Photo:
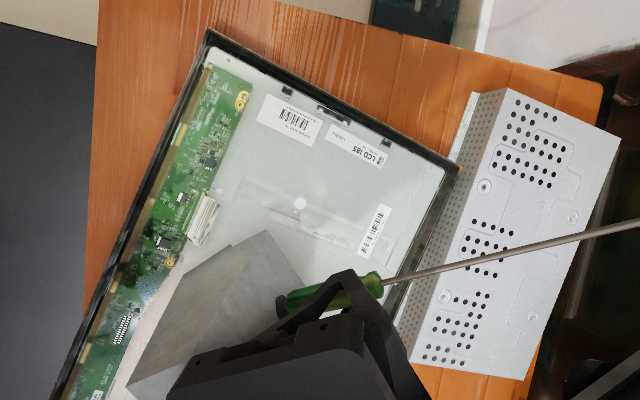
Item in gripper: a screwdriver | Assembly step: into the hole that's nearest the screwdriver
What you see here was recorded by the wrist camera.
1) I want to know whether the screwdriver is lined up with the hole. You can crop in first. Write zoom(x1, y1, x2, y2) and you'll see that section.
zoom(250, 230, 350, 330)
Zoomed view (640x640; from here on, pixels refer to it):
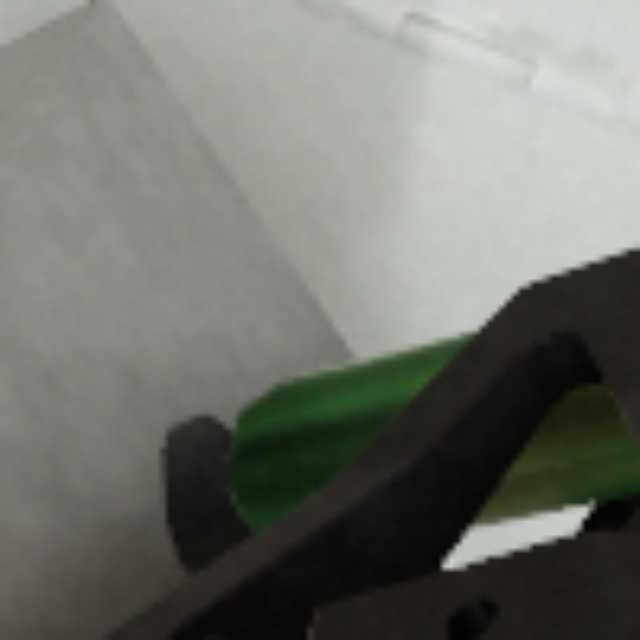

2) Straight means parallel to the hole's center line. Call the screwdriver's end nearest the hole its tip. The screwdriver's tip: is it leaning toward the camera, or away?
away

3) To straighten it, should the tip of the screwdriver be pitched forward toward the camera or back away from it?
The tip should be pitched forward toward the camera.

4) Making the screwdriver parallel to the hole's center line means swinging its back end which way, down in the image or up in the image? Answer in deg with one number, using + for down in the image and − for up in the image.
-8

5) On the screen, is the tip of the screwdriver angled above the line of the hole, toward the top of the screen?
Yes

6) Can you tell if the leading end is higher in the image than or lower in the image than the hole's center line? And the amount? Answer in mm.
Higher, 2 mm

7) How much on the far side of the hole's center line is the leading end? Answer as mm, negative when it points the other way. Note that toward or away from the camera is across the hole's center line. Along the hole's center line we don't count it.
3

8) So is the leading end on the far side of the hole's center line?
Yes
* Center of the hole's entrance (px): (225, 519)
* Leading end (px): (249, 481)
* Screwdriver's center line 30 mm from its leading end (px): (514, 418)
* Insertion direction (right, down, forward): [-0.86, 0.45, 0.26]
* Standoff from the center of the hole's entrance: 2 mm
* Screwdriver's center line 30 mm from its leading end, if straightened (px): (507, 369)
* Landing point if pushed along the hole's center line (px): (231, 489)
